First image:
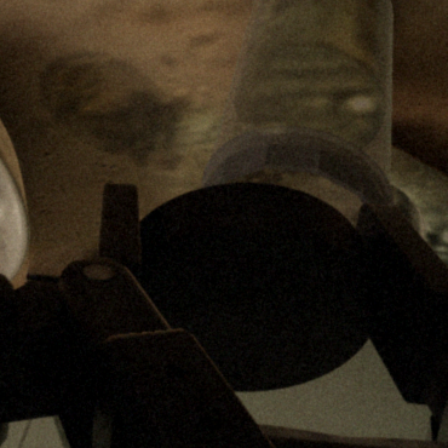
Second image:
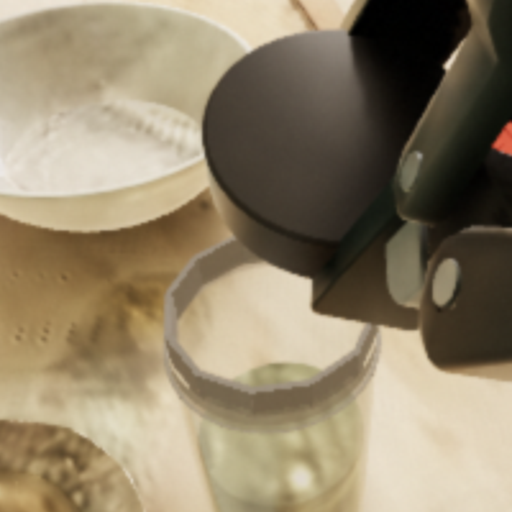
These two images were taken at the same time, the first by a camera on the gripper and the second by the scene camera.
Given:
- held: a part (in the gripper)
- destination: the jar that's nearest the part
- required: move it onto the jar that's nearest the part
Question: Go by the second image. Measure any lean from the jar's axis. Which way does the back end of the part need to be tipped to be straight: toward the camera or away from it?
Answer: The back end needs to be tipped away from the camera.

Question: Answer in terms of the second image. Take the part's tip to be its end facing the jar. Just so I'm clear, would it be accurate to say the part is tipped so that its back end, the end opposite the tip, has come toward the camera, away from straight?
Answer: Yes

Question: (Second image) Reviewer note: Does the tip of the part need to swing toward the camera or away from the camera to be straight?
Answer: The tip needs to swing 13° toward the camera.

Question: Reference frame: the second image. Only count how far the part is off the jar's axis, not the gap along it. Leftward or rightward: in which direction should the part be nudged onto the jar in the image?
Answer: Leftward

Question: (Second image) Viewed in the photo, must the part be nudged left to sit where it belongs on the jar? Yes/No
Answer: Yes

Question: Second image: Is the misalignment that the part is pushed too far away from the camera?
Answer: Yes

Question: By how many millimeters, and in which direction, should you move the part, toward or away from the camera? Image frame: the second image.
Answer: 9.6 mm toward the camera

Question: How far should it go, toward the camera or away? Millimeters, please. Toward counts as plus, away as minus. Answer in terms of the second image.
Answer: +9.6 mm
